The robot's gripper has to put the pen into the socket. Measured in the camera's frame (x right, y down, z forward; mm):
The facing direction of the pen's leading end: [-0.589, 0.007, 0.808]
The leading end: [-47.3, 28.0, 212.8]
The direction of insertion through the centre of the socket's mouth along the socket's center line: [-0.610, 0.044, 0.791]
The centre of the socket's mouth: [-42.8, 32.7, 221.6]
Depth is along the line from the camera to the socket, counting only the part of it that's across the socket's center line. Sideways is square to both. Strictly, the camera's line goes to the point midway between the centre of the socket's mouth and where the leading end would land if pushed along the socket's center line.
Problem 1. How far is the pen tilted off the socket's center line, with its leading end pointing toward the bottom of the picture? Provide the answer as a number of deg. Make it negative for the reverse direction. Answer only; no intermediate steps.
-2
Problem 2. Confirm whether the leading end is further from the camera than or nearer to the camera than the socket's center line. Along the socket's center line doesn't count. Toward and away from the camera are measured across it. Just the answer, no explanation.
nearer
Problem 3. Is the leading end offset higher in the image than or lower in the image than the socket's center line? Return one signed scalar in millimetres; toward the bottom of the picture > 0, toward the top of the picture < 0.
-2.5
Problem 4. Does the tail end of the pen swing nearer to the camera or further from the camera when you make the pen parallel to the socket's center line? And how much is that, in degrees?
further, 1 deg
